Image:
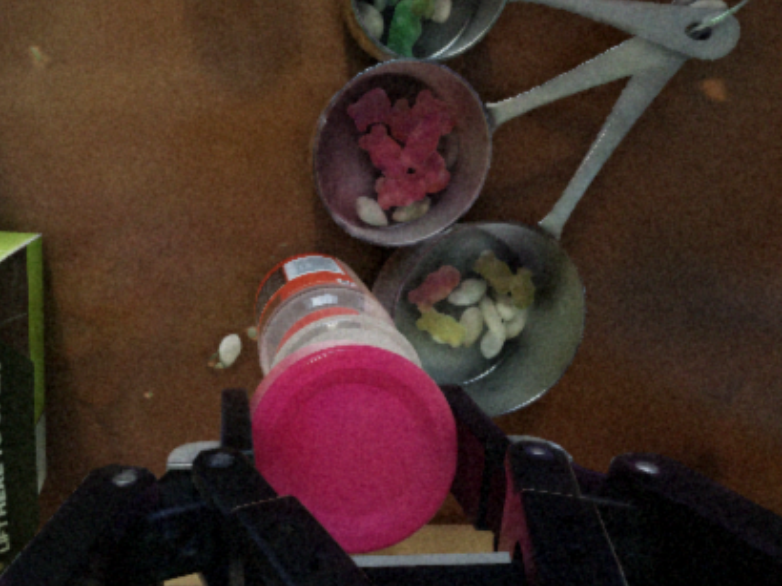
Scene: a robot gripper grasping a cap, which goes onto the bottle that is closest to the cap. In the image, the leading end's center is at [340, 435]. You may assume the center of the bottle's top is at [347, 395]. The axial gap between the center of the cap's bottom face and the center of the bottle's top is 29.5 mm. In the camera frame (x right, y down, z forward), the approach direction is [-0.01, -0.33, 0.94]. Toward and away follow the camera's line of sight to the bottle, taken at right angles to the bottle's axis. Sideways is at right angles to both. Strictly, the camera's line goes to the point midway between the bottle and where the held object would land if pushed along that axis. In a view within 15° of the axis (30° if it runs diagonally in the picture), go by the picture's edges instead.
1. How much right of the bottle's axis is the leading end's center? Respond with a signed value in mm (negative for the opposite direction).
-6.2

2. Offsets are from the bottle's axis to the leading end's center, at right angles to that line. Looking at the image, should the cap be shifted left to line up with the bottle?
No

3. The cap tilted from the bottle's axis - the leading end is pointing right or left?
left

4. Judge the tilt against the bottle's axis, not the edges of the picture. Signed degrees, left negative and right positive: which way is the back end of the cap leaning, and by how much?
+7°

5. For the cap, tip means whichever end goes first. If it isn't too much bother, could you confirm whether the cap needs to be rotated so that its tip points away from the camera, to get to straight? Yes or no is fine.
No

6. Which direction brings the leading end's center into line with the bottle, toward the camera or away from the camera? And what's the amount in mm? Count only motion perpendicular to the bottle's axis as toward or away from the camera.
away, 3.5 mm

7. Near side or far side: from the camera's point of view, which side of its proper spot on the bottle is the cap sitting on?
Near side
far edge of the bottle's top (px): [370, 457]
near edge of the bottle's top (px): [321, 327]
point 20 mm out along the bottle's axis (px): [358, 423]
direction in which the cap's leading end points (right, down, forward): [-0.02, -0.05, 1.00]
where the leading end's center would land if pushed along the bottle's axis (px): [325, 392]
